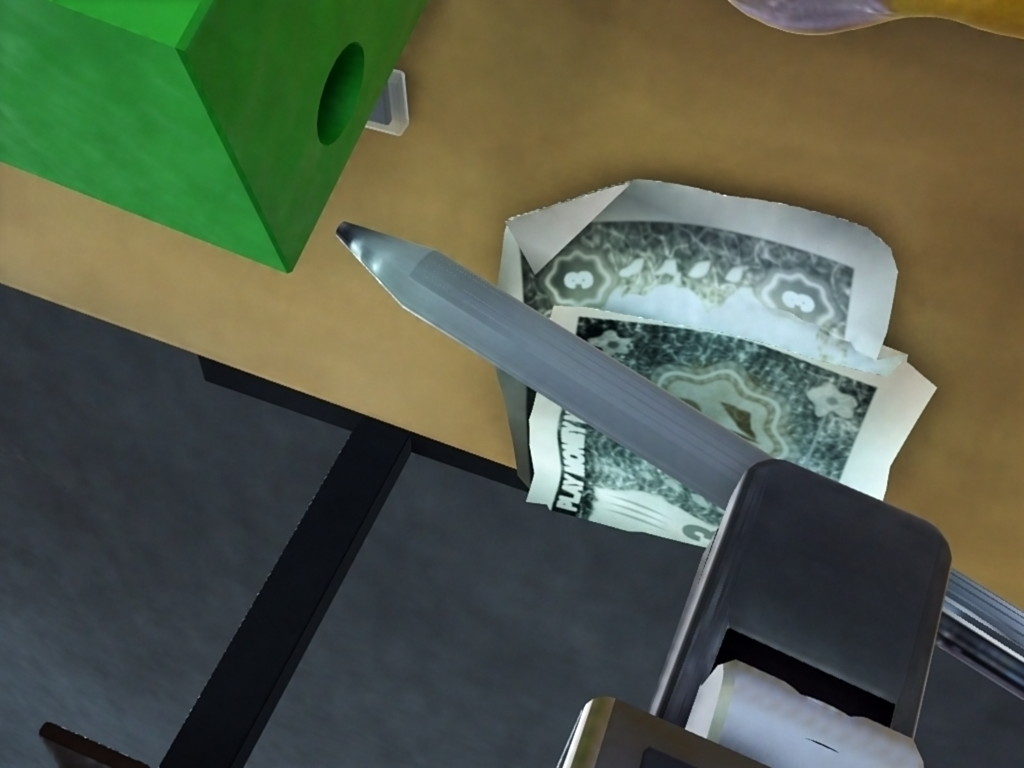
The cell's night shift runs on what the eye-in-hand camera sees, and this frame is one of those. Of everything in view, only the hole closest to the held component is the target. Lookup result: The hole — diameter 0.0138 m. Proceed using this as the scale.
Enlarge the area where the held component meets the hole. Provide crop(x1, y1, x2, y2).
crop(20, 0, 580, 560)
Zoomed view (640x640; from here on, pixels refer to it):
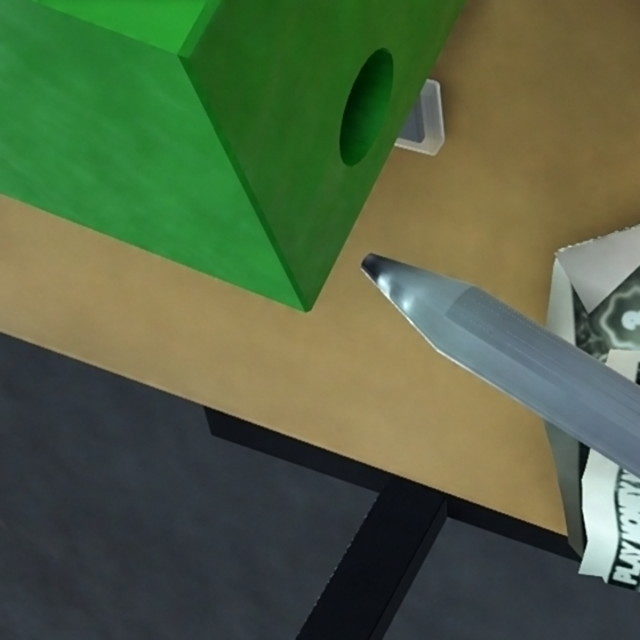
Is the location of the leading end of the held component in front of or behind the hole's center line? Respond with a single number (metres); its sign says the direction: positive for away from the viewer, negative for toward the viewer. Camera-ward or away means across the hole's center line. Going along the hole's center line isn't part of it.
-0.013
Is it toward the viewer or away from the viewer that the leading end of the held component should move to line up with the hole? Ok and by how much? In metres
Away, 0.013 m
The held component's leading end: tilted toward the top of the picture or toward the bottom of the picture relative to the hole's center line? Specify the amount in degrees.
Up, 9°
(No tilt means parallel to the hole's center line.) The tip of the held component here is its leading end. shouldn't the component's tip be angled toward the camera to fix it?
yes
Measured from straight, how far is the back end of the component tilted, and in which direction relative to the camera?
9°, toward the camera
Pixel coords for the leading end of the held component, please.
(366, 261)
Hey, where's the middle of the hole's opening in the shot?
(367, 108)
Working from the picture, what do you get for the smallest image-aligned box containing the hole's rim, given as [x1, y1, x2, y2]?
[339, 47, 393, 166]
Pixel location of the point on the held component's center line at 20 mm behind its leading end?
(523, 358)
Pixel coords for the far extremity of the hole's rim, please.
(384, 117)
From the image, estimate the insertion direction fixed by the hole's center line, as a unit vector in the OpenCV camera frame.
[-0.92, -0.36, 0.12]
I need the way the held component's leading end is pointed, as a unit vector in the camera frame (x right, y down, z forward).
[-0.82, -0.52, 0.25]
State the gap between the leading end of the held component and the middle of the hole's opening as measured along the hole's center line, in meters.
0.010 m
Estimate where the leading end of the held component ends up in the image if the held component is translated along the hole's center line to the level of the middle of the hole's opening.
(281, 228)
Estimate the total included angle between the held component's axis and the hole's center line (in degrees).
13°
